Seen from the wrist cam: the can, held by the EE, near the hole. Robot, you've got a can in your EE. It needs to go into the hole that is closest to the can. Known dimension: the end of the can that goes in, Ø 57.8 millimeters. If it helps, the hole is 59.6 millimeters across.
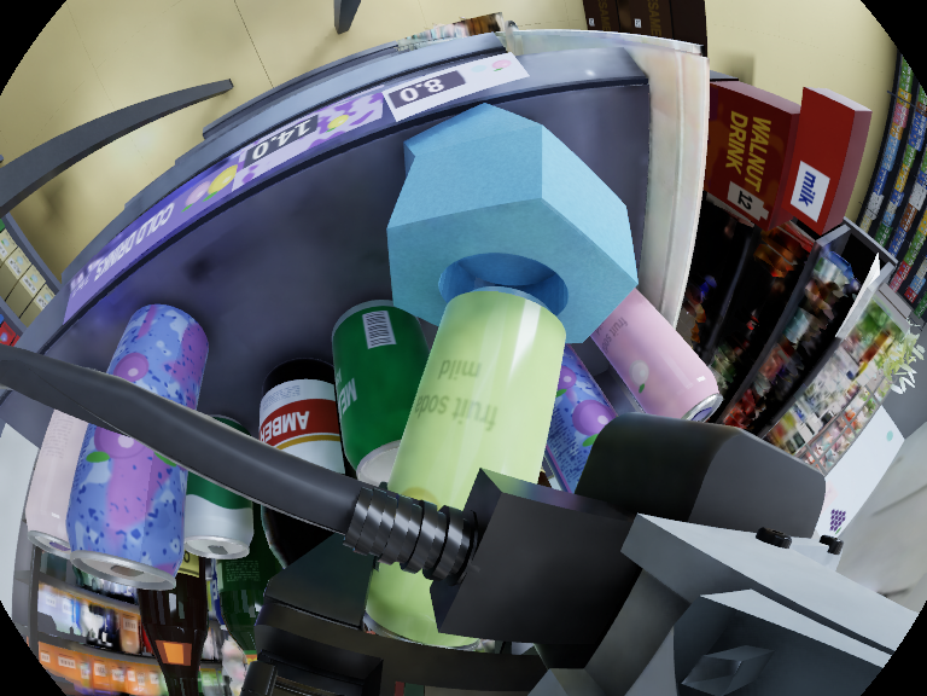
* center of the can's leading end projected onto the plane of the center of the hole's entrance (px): (508, 308)
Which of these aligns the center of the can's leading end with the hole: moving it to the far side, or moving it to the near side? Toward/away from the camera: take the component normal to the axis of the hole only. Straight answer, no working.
near side
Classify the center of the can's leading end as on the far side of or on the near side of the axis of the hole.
far side
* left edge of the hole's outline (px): (438, 288)
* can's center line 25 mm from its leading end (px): (496, 360)
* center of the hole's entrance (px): (503, 295)
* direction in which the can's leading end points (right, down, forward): [0.26, -0.88, 0.40]
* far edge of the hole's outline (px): (500, 326)
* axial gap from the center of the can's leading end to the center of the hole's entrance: 3 mm
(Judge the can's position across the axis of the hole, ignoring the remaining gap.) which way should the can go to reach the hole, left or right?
left
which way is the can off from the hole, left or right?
right
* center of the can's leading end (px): (507, 313)
